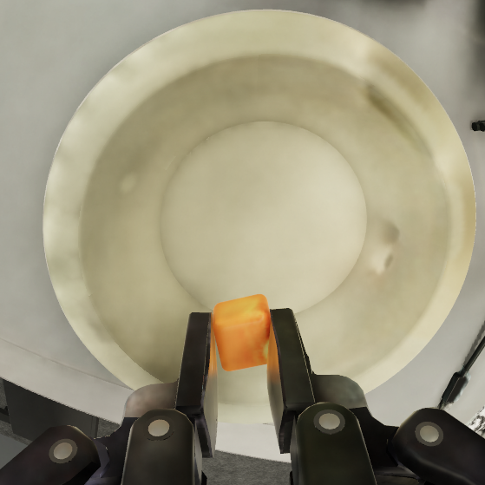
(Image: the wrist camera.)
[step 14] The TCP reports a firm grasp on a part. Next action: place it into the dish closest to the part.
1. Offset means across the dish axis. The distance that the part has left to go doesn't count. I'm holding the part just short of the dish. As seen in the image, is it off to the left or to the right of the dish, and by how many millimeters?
To the left, 14.3 mm
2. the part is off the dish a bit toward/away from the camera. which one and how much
away, 10.8 mm
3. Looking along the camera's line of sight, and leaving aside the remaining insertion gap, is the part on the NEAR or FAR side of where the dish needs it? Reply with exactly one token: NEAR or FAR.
FAR
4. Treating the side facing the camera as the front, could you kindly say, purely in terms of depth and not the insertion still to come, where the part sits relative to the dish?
Behind it
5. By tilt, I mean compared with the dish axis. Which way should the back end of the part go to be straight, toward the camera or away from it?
Toward the camera, by 6°.
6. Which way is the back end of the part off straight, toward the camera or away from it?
Away from the camera, by 6°.
